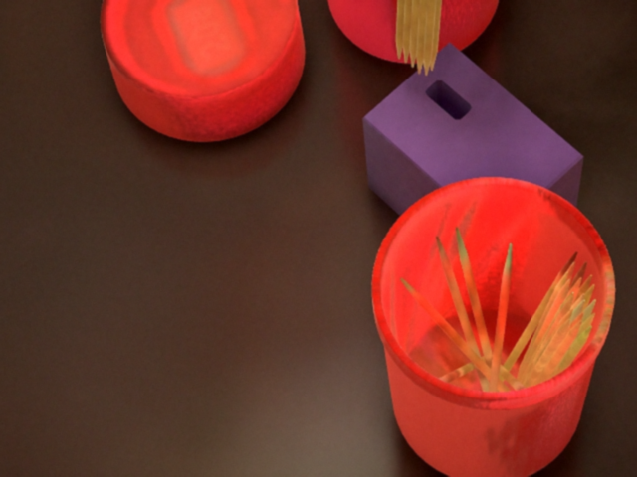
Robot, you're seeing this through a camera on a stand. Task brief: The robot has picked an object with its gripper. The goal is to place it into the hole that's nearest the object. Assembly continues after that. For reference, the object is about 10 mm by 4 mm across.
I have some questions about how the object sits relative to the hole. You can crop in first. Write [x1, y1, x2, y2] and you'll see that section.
[290, 0, 490, 200]
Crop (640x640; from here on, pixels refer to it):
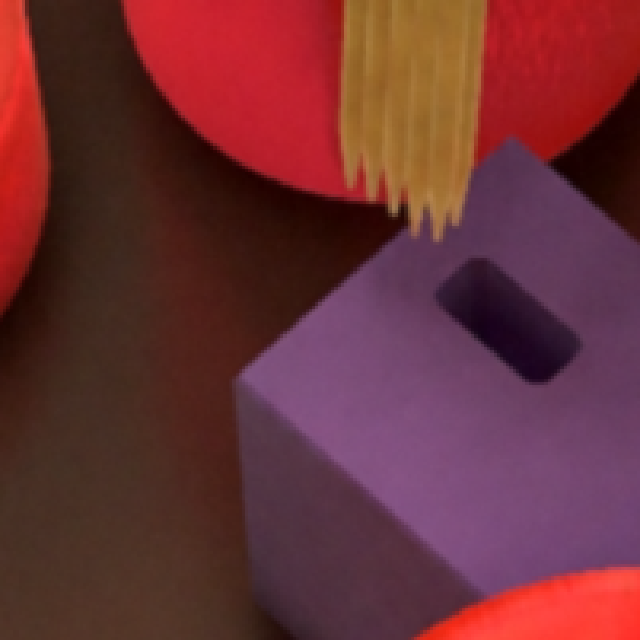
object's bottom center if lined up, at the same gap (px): (508, 256)
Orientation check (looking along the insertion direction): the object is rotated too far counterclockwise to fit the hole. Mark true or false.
True
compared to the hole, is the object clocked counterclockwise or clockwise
counterclockwise
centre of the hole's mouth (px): (508, 320)
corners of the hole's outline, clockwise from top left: (427, 295), (479, 250), (589, 345), (537, 391)
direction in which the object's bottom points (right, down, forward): [0.01, 0.46, 0.89]
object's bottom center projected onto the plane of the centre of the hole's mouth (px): (403, 275)
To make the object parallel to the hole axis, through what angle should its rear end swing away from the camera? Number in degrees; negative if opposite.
-3
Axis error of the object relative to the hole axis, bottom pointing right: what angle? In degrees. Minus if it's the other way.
-3
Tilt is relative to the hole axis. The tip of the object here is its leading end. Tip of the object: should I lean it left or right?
Right.
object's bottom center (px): (401, 210)
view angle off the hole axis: 29°
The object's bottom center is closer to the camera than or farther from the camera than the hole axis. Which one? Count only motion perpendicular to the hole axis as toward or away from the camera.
farther
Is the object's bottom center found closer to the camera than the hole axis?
no
